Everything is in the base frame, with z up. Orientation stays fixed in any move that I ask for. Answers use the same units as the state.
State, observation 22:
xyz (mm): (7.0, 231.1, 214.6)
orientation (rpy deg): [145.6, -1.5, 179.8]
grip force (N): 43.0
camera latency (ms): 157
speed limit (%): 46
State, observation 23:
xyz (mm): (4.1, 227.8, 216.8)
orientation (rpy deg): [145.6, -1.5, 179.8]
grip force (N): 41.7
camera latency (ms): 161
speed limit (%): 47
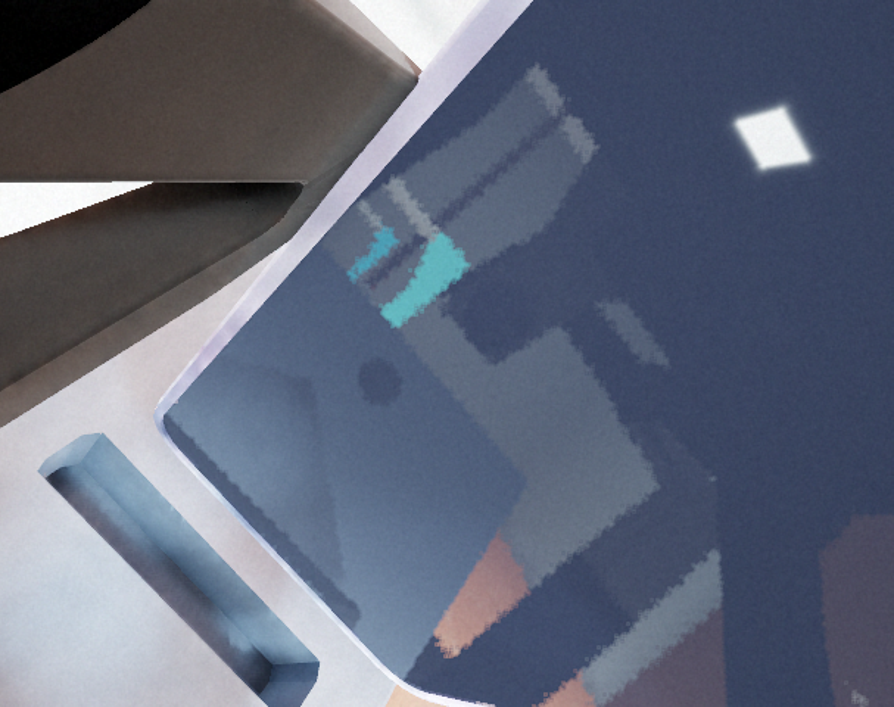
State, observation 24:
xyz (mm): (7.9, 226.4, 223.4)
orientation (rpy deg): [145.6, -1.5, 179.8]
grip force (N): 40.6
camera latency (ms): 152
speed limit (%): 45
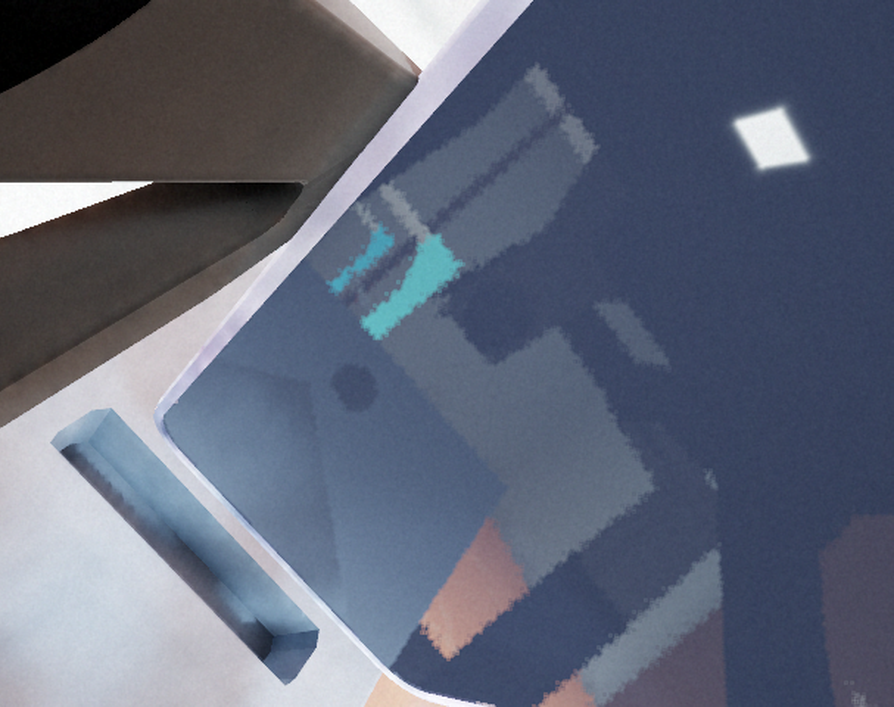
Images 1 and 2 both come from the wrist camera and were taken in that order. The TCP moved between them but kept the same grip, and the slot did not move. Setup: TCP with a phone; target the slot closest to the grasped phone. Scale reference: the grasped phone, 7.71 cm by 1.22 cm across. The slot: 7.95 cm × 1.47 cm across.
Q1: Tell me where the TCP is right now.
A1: (7.9, 226.4, 223.4)
